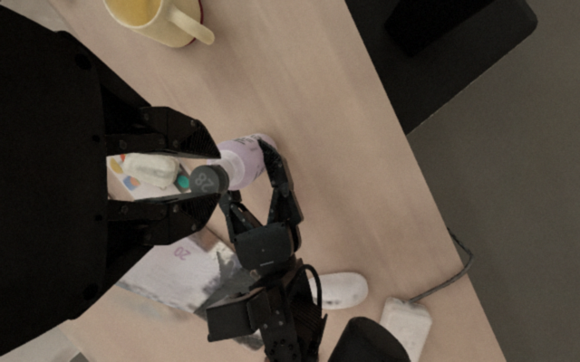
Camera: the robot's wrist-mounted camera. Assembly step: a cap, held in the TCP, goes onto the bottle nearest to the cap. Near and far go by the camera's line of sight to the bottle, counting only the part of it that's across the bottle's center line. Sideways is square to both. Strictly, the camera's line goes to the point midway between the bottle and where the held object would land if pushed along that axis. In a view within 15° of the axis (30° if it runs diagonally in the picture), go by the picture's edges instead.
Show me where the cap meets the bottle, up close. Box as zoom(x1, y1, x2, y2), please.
zoom(190, 130, 290, 230)
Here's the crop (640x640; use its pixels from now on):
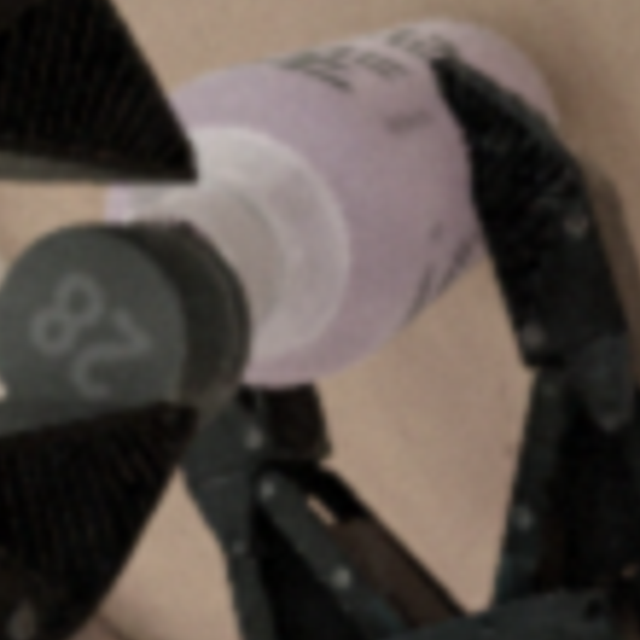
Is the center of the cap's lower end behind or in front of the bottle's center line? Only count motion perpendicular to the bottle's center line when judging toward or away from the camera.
in front
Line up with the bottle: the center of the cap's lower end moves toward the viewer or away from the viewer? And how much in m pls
away, 0.0123 m
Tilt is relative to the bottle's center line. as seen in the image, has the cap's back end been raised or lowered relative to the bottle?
it's been raised.
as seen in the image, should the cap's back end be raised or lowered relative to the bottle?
it should be lowered.
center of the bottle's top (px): (169, 281)
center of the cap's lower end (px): (155, 330)
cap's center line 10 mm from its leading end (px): (115, 333)
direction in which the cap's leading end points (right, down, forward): [0.20, -0.04, 0.98]
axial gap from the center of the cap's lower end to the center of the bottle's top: 0.0309 m
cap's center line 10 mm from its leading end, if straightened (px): (120, 351)
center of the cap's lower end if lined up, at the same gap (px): (68, 333)
